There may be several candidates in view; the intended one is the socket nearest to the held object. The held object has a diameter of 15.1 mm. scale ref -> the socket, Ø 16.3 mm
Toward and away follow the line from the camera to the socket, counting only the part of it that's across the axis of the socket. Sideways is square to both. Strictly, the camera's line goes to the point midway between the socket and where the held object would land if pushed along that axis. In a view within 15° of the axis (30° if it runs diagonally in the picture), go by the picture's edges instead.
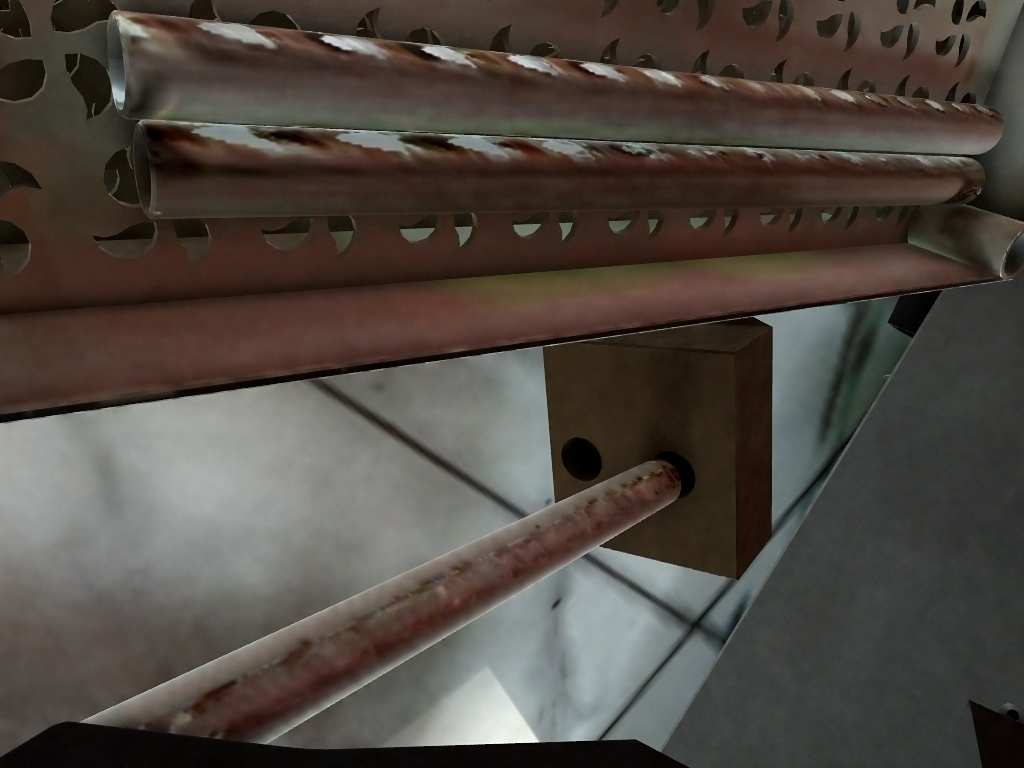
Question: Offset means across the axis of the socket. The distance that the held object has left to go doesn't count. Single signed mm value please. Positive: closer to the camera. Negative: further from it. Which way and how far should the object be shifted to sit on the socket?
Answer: 3.3
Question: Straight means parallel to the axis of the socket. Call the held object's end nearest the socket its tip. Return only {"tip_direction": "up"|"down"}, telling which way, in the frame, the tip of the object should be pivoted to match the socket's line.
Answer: {"tip_direction": "up"}
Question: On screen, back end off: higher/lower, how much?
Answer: Higher, 5.9°
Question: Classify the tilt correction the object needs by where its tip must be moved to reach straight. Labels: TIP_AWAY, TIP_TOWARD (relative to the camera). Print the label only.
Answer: TIP_TOWARD
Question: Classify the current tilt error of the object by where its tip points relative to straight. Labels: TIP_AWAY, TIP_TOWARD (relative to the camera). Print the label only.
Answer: TIP_AWAY
